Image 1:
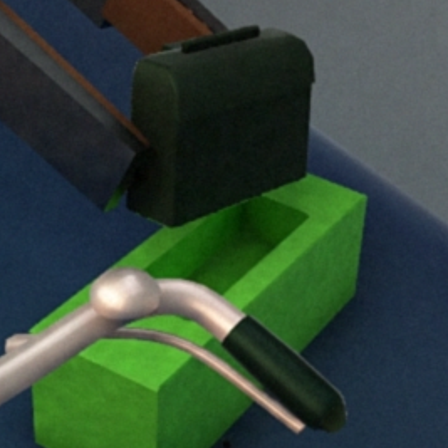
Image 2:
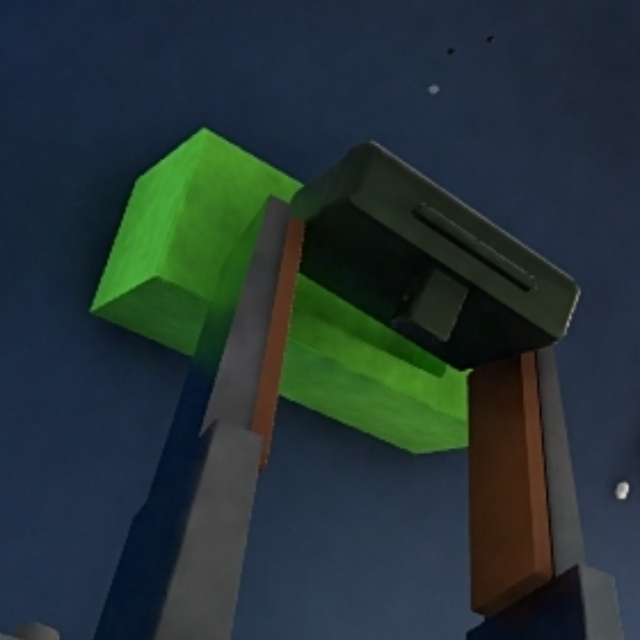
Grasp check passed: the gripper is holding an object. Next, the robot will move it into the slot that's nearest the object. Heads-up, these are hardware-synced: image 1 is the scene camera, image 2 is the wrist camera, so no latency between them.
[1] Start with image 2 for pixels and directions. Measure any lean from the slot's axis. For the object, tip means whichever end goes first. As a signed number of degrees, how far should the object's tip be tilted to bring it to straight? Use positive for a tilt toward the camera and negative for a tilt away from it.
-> +10°
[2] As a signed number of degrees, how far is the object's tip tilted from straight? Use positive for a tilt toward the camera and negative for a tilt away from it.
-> -10°
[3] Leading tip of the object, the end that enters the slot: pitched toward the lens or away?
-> Away
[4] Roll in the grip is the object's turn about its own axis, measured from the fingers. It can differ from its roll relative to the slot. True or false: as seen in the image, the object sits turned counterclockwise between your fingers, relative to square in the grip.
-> False
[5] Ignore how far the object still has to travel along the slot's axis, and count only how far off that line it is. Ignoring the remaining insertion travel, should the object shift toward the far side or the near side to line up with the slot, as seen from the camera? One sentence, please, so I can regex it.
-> It should shift toward the far side.
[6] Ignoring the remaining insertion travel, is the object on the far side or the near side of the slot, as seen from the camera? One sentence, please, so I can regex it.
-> It is on the near side.
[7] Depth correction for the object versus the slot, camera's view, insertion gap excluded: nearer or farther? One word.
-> farther
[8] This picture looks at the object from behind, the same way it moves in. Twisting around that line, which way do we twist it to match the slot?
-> Counterclockwise.
